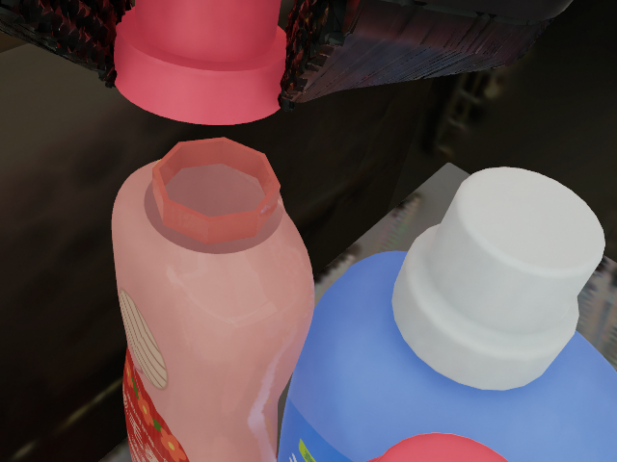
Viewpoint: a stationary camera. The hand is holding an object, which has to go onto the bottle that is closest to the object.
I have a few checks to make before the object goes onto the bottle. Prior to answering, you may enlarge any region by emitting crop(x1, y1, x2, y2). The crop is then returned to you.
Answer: crop(30, 0, 330, 300)
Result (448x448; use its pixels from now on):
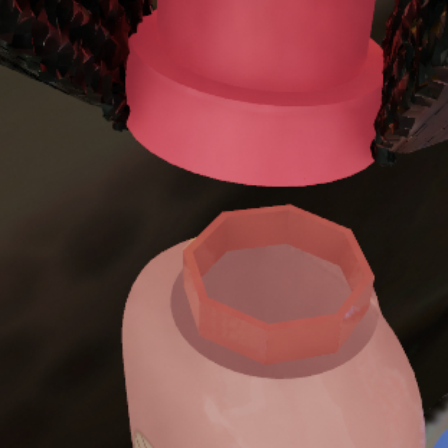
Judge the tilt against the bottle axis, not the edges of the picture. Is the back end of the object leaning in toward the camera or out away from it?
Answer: away
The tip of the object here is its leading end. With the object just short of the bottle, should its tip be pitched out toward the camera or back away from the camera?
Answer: Back away from the camera
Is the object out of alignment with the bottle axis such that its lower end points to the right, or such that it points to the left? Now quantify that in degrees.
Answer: 1 deg left
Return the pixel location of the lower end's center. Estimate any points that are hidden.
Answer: (258,119)
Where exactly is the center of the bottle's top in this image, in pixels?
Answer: (279,263)
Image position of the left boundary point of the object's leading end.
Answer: (125,104)
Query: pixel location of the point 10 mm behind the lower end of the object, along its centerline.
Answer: (263,52)
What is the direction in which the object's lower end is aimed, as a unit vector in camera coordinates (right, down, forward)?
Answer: [-0.17, 0.77, 0.62]
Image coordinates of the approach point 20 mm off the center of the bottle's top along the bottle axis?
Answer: (287,162)
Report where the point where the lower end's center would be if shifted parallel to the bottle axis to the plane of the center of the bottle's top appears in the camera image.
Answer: (251,259)
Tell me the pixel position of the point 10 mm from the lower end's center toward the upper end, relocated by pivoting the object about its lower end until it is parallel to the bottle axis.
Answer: (261,56)
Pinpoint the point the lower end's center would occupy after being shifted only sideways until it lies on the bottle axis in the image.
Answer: (290,125)
